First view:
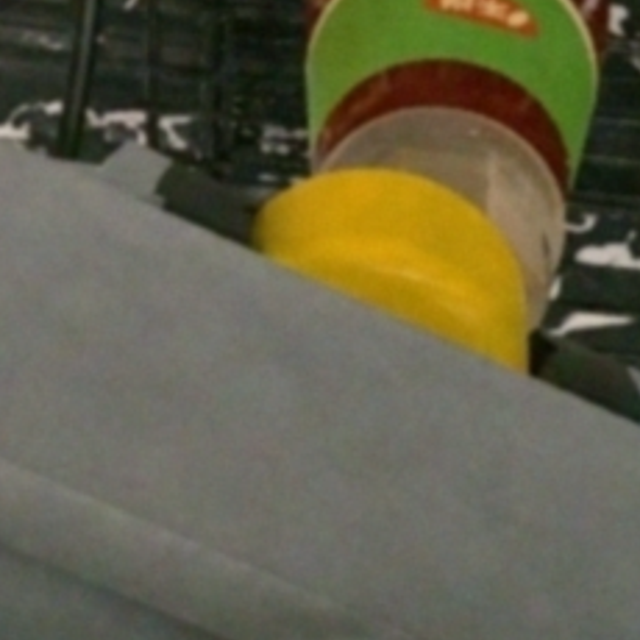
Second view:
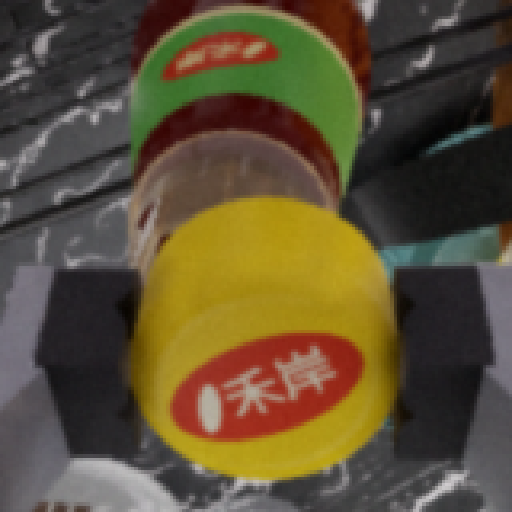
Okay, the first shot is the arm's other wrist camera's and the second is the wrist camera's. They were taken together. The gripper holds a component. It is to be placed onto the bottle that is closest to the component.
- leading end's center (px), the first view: x=374, y=303
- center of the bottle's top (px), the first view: x=426, y=310
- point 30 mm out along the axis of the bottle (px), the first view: x=405, y=505
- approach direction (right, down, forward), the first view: [0.09, -0.38, 0.92]
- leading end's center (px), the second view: x=267, y=305
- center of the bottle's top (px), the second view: x=223, y=295
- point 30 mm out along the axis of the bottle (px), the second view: x=204, y=446
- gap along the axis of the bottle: 3 mm
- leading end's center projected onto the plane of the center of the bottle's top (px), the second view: x=268, y=294
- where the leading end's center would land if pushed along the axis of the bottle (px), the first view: x=376, y=289
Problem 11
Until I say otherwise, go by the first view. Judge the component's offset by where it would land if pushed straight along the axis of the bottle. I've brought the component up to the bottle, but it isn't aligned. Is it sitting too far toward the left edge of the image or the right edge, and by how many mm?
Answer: The left edge, 5 mm
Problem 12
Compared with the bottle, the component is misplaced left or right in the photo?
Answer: Left
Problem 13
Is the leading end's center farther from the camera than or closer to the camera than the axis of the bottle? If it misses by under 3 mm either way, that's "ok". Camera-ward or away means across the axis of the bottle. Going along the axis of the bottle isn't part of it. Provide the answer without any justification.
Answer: ok
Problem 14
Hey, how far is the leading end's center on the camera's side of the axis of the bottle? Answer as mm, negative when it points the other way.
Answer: 2
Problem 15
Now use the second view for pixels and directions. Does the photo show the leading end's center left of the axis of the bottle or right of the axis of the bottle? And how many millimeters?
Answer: 6 mm right
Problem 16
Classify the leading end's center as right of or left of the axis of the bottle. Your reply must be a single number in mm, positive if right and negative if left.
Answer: 6
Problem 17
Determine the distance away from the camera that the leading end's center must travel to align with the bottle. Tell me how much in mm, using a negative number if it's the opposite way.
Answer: 1
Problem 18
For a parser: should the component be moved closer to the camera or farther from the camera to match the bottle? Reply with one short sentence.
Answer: It should be moved farther from the camera.
